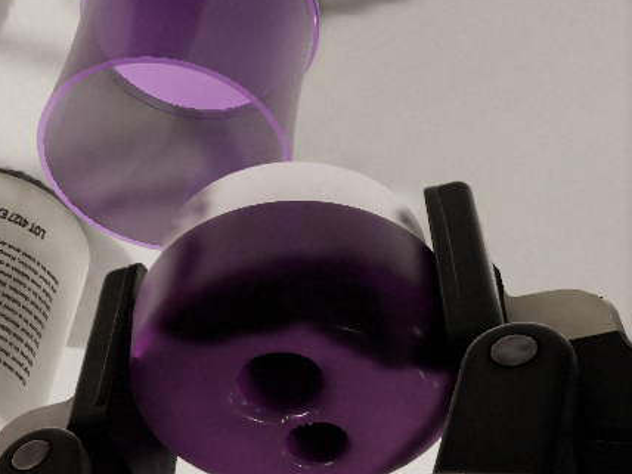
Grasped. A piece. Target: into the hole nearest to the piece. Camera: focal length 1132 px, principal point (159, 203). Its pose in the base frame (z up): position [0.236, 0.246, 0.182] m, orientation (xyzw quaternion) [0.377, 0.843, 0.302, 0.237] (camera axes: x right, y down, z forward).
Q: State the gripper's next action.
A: Tilt the piece's rear end 6° left and 5° away from the camera, pivoting on its leading end. Shift the piece 23.3 mm left and 4.3 mm away from the camera. Then slide it straight in.
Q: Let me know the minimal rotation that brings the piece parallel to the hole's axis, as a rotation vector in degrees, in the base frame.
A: [2, 7, 0]
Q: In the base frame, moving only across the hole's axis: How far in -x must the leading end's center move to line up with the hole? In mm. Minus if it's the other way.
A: -16.1
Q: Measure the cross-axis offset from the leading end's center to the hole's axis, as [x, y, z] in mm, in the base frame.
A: [16.1, -17.4, 0.0]
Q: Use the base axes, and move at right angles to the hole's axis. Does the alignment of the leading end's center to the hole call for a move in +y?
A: no
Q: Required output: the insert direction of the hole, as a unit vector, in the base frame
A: [0.00, 0.00, -1.00]
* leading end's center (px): (292, 266)
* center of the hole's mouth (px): (162, 161)
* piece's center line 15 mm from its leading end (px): (295, 339)
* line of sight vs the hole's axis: 43°
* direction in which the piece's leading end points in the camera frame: [0.06, -0.64, 0.76]
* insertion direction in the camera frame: [0.17, -0.69, 0.71]
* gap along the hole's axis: 21.9 mm
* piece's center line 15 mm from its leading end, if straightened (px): (282, 343)
